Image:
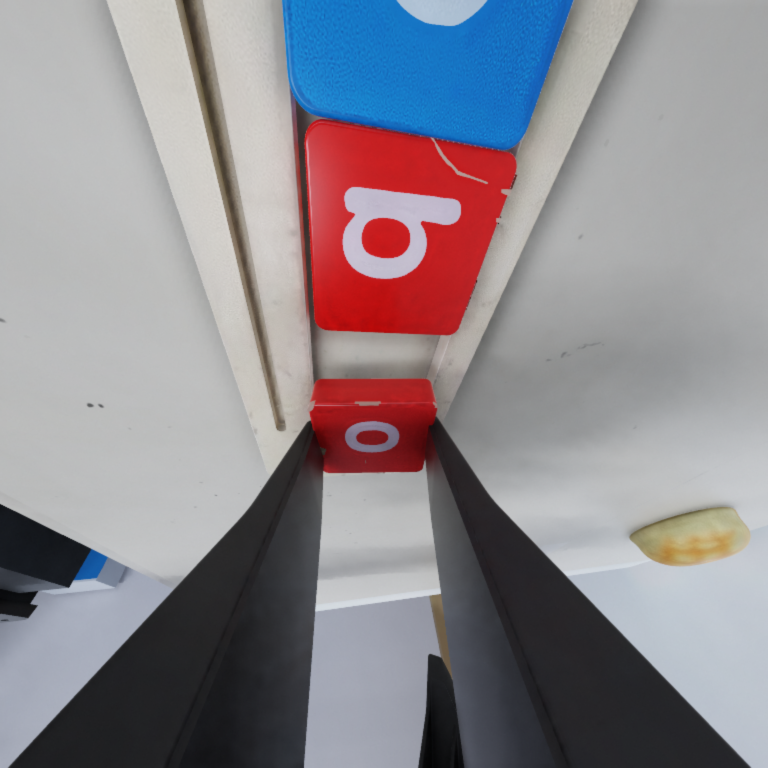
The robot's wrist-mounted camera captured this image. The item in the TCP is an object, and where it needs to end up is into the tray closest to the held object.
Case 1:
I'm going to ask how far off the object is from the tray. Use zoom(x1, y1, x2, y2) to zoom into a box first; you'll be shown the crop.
zoom(270, 220, 650, 600)
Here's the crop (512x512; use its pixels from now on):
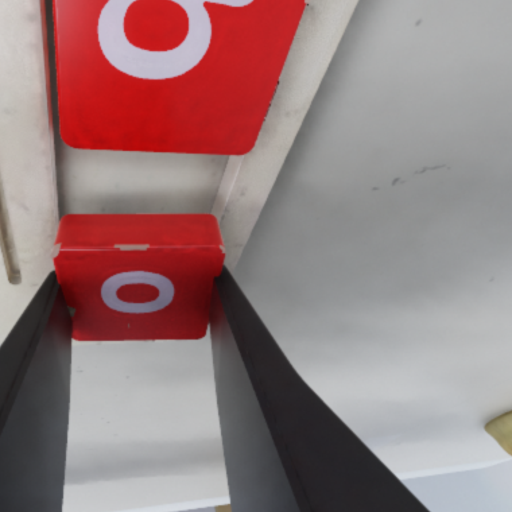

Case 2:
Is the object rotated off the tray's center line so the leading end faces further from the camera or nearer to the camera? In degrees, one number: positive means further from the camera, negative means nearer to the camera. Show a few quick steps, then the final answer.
If it were straight, the object would be seen about 52° from end-on
It's seen about 49° from end-on
Its back end leans 52 - 49 = 3° nearer to the camera, so its leading end points further from the camera
=> 3

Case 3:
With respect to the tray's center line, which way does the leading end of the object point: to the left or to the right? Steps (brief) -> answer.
Leading end at (138, 266)
10 mm back along its center line: (139, 304)
If it were straight, that would be at (143, 304)
The difference has a component of 4.3 px to the left
At about 4.92 px/mm, that's 4.3 / 4.92 = 0.9 mm
Its back end leans asin(0.9 / 10) = 5° that way, so its leading end points to the right
=> Right

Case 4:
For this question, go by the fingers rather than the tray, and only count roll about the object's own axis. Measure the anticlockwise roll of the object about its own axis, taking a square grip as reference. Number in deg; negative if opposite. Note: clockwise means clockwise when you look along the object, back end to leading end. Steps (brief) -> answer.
Across its leading end, its midline runs from (67, 266) to (208, 266)
Square in the fingers, that would run from (68, 269) to (208, 263)
So it's rolled about 3° clockwise
=> -3

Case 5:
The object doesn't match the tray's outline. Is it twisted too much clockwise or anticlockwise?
anticlockwise

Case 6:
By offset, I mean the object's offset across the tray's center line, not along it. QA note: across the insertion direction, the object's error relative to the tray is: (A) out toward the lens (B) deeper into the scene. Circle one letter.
A

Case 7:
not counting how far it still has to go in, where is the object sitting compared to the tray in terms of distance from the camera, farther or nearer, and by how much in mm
nearer, 1.6 mm

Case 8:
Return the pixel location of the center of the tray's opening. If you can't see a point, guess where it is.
(134, 261)

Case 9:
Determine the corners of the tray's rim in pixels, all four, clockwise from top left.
(48, 122), (251, 134), (178, 333), (64, 338)

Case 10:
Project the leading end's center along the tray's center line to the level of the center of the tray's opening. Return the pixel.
(137, 256)

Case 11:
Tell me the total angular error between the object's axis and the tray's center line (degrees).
6
